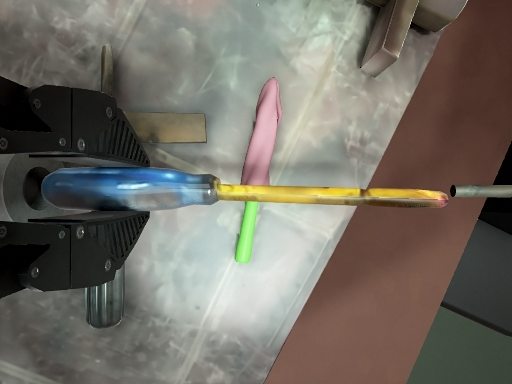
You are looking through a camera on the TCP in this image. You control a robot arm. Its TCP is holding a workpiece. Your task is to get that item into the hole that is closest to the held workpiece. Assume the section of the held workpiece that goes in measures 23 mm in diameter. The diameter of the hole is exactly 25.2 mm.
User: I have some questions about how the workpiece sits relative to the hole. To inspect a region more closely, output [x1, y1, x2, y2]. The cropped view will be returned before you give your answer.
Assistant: [20, 60, 270, 310]
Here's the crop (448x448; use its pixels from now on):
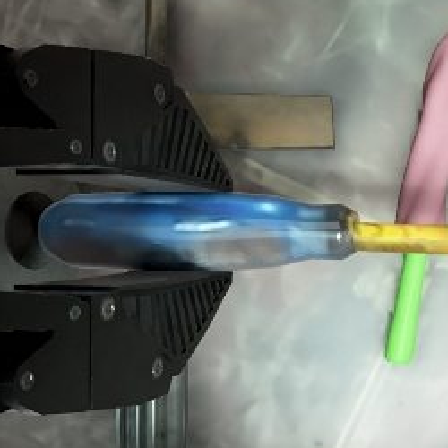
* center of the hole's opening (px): [35, 230]
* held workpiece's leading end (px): [50, 230]
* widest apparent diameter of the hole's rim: 79 px
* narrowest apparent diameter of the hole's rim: 58 px
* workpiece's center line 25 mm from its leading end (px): [127, 231]
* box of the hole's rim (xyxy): [4, 190, 62, 269]
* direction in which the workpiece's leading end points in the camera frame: [-1.00, -0.02, 0.08]
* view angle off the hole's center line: 51.3 degrees
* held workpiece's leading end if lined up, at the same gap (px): [60, 230]
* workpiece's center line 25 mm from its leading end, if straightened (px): [125, 231]
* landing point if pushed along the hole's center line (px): [25, 229]

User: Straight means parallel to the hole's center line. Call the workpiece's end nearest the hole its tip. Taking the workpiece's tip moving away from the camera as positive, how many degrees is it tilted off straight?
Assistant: -2.4°

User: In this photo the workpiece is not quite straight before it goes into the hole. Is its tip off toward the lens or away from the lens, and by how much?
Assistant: Toward the lens, 2.4°

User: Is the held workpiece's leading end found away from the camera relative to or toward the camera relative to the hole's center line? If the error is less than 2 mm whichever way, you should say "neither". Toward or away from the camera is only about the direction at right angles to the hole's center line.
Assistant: toward

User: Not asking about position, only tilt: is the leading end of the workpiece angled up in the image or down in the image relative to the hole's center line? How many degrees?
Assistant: 0.2 degrees up
